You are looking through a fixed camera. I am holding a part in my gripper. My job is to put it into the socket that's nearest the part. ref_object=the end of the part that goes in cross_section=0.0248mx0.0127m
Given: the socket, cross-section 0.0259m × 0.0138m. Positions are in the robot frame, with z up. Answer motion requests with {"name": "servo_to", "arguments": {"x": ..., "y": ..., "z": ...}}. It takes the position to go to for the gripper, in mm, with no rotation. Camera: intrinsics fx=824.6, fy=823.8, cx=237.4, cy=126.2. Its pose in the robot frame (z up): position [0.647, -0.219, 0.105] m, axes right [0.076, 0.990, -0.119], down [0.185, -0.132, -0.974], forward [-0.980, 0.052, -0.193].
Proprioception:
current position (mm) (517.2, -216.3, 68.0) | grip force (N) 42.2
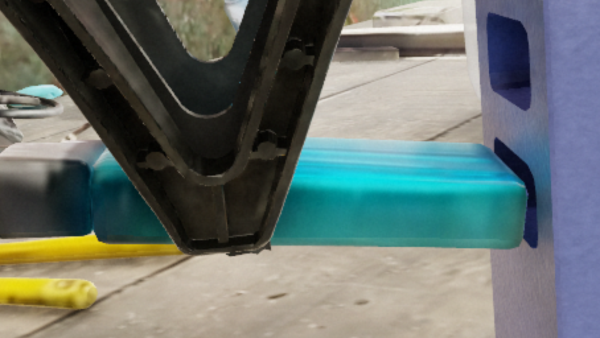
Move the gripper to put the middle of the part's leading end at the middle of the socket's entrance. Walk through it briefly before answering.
Now at (517.2, -216.3, 68.0)
Move by (-1.5, 1.3, 0.2)
x: 517.2 - 1.5 = 515.7
y: -216.3 + 1.3 = -215.0
z: 68.0 + 0.2 = 68.2
Answer: {"name": "servo_to", "arguments": {"x": 515.7, "y": -215.0, "z": 68.2}}
